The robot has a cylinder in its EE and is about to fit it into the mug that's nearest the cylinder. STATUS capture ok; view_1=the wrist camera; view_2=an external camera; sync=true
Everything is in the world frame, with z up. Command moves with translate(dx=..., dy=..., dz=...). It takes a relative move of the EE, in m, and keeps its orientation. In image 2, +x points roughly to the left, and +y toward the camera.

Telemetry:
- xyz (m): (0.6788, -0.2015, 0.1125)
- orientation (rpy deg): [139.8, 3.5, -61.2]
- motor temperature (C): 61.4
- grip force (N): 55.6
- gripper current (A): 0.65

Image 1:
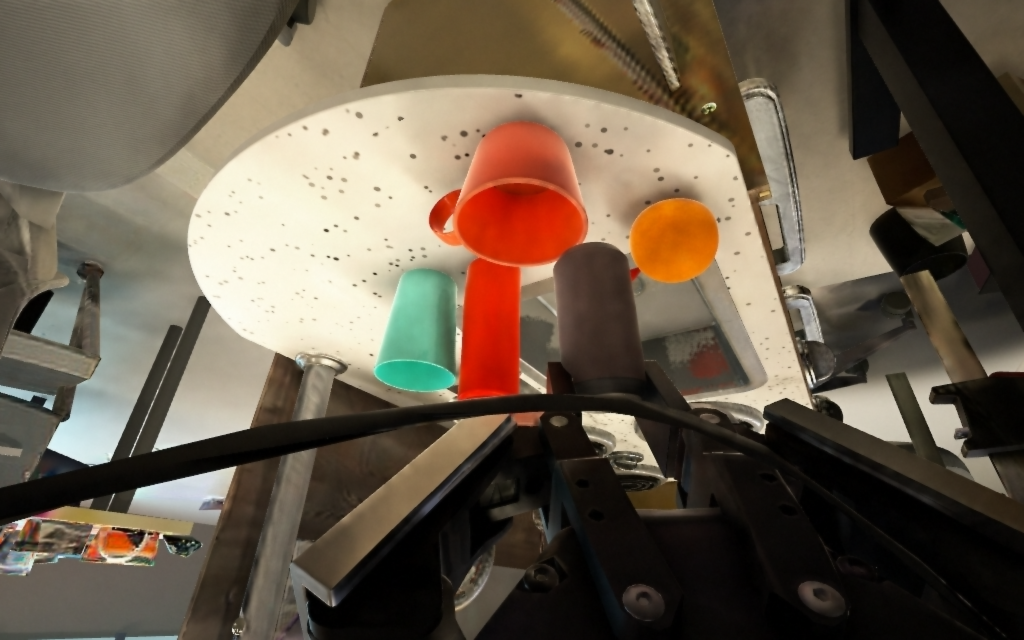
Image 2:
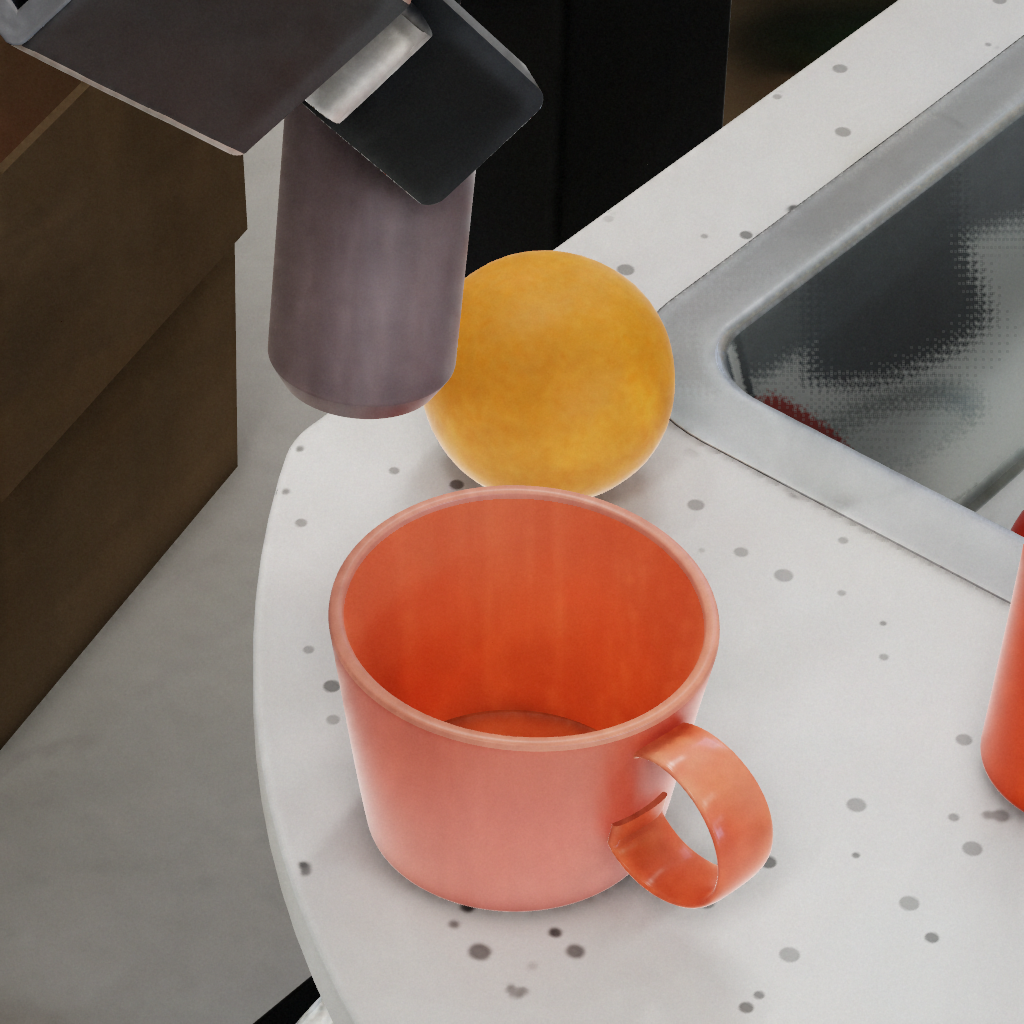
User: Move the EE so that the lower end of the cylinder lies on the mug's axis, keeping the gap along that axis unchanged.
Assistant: translate(dx=-0.0281, dy=0.0148, dz=0.0000)
